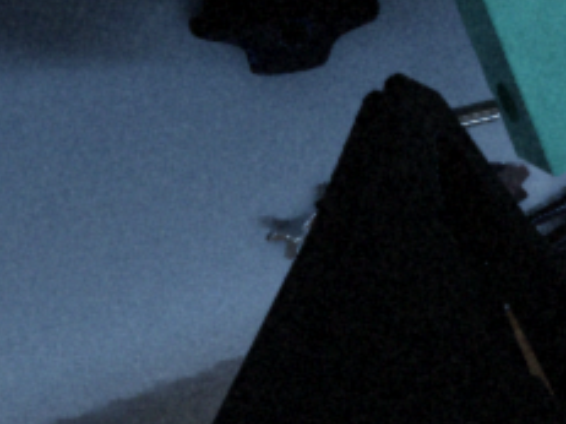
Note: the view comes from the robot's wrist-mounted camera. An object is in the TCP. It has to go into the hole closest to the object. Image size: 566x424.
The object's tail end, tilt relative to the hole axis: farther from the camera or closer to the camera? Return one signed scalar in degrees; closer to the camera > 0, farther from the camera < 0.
-1
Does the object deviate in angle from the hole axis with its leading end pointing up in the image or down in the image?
Down
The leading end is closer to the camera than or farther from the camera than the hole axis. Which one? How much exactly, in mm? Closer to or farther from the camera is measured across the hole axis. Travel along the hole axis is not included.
Farther, 2.1 mm
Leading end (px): (497, 109)
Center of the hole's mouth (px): (507, 102)
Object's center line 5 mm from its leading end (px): (476, 113)
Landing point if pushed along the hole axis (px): (505, 105)
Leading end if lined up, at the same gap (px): (498, 106)
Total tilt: 12 degrees
